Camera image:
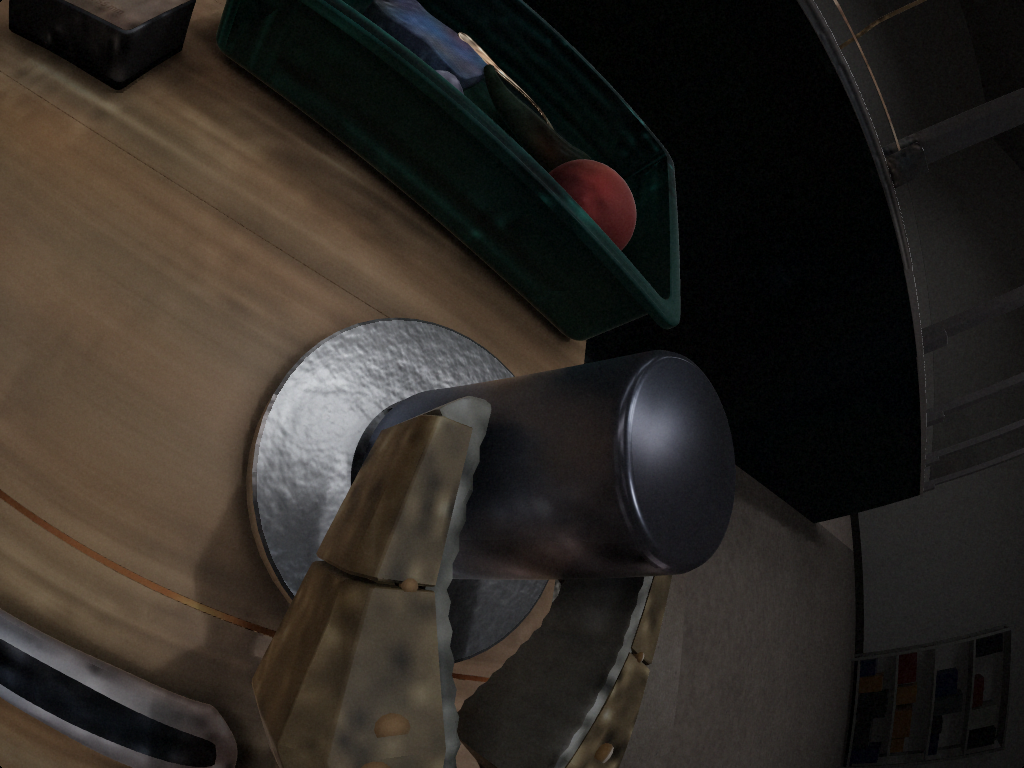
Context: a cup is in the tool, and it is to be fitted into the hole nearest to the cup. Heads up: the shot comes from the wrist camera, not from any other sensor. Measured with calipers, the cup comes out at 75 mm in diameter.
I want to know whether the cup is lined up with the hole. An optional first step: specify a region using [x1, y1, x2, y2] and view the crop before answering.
[270, 180, 770, 680]
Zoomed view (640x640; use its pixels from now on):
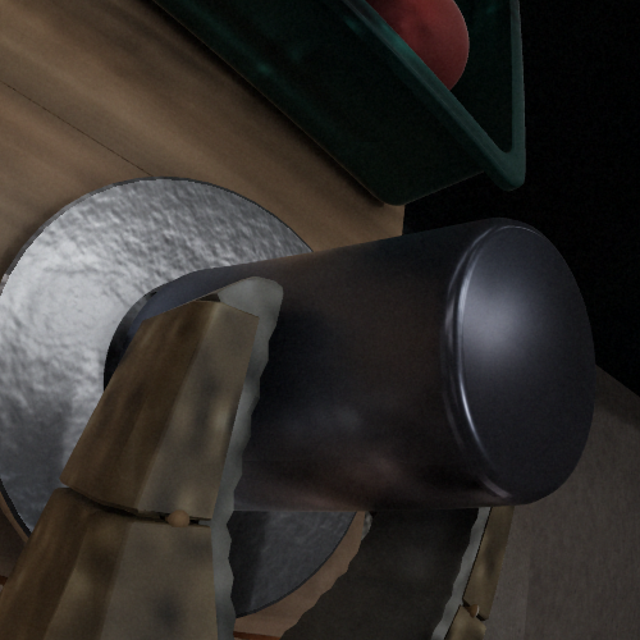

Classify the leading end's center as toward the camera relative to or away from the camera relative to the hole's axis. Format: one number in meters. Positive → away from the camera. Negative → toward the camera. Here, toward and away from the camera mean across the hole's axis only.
-0.0002

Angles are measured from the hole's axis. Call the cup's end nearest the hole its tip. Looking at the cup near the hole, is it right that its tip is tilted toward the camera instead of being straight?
No

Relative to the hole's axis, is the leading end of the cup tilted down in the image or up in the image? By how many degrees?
up, 4°

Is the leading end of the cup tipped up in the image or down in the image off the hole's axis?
up

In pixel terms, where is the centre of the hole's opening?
[215, 392]

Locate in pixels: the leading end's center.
[233, 388]

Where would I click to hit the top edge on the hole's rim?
[190, 277]

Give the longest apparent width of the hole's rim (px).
235 px

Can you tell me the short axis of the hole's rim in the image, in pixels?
199 px

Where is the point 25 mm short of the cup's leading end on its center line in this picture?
[279, 385]

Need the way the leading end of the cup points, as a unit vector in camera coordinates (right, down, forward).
[-0.60, 0.22, 0.77]

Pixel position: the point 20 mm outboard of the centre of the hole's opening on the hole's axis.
[251, 383]

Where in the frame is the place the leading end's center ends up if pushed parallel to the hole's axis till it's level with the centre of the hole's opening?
[215, 392]

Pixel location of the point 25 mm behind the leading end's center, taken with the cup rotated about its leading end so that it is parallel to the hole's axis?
[284, 376]
